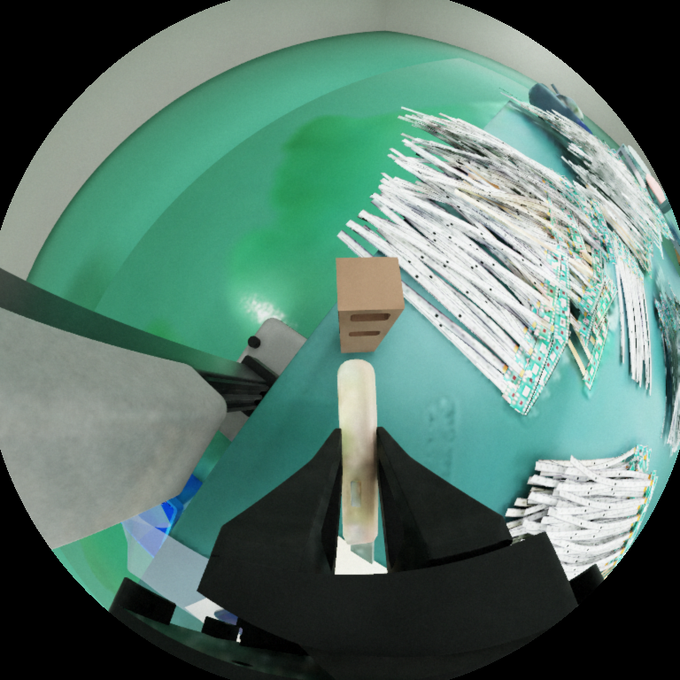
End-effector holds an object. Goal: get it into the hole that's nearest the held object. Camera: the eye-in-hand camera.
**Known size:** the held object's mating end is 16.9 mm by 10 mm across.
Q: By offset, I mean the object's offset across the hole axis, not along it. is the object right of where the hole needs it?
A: no

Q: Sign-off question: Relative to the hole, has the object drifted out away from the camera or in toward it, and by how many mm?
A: Out away from the camera, 3 mm

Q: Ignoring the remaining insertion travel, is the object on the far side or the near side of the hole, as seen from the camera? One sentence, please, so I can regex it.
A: It is on the far side.

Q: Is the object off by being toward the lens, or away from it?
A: Away from the lens, 3 mm.
